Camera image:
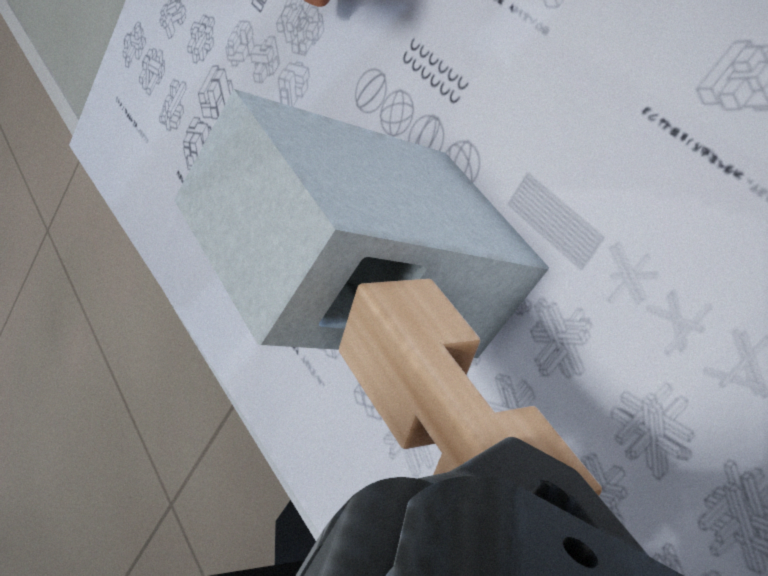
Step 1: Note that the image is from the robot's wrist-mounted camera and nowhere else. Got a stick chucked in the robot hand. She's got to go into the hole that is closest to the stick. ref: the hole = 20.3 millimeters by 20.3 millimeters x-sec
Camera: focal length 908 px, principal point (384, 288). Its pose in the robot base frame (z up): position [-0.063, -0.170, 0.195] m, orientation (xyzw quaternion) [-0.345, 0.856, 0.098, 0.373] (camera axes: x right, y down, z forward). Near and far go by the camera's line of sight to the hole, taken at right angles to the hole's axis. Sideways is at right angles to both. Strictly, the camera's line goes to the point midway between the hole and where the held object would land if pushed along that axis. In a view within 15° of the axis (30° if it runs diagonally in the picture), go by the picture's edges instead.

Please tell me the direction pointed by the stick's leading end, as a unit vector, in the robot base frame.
[0.99, 0.08, -0.10]

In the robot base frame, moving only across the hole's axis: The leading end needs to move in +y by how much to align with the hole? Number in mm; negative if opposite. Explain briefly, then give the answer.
Move right ≈ 0.4 mm, along [0.00, -0.85, -0.53]
Move away from the camera ≈ 1.7 mm, along [0.00, 0.53, -0.85]
y: 0.4 × -0.85 + 1.7 × 0.53 = 0.6 mm
So: 0.6

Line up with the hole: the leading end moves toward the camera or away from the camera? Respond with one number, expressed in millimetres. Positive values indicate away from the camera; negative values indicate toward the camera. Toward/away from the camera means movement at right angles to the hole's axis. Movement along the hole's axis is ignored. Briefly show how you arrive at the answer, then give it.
Leading end at (383, 313), hole at (373, 296)
Gap along the axis ≈ 6.5 mm
Pushed straight in, it lands at (369, 293)
Its miss has a component of 4.3 px toward the camera
Scale that way ≈ 2.59 px/mm
Offset = 4.3 / 2.59 = 1.7 mm
So: 1.7

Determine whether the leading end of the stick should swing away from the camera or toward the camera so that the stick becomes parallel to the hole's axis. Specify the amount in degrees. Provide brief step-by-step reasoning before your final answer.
If it were straight, the stick would be seen about 56° from end-on
It's seen about 49° from end-on
Its rear end leans 56 - 49 = 7° toward the camera, so its leading end points away from the camera
So: 7° toward

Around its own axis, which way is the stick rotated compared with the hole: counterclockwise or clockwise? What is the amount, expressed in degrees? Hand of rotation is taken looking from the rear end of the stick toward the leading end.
16° counterclockwise

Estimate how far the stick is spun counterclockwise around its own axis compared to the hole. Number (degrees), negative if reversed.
16

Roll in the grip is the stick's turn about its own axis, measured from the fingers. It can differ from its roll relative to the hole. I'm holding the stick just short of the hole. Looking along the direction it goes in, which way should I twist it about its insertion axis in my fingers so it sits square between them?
Clockwise

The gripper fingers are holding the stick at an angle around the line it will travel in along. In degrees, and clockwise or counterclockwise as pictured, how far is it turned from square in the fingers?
15 degrees, counterclockwise
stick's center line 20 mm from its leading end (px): (428, 374)
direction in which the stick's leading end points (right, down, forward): [-0.45, -0.59, 0.67]
